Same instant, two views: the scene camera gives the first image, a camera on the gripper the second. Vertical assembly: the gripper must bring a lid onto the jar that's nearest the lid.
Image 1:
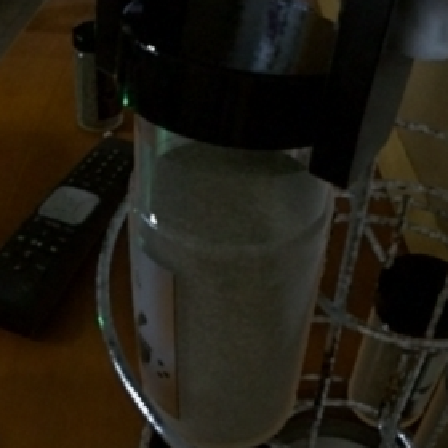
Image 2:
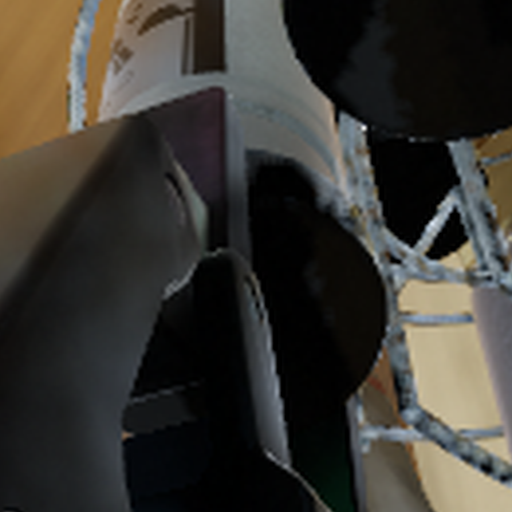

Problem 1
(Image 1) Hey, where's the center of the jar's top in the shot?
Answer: [232, 179]
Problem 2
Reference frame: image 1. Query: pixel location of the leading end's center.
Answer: [234, 89]
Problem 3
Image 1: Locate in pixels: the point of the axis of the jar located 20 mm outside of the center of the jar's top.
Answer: [240, 91]
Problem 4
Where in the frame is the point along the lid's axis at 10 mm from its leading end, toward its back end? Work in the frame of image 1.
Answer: [243, 39]
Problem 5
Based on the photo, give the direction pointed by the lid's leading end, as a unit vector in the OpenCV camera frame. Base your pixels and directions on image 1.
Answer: [-0.24, 0.86, 0.45]
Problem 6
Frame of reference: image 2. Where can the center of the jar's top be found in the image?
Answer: [217, 219]
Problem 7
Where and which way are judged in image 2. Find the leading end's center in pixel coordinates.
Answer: [217, 282]
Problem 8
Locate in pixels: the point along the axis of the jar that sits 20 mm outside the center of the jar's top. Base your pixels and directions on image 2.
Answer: [216, 297]
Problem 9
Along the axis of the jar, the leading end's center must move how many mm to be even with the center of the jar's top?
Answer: 19.4 mm
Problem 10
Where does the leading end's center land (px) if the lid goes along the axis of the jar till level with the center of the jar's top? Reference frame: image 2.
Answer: [218, 208]
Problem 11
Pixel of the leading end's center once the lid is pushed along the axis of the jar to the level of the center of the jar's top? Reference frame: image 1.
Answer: [227, 174]
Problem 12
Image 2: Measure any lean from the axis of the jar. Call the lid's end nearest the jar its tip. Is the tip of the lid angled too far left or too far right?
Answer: Too far left
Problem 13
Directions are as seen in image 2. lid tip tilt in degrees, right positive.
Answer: -5
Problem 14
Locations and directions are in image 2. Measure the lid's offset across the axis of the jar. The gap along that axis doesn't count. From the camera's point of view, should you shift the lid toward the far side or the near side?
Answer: The far side
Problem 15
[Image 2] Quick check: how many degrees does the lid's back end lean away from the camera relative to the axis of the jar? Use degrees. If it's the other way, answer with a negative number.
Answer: 0
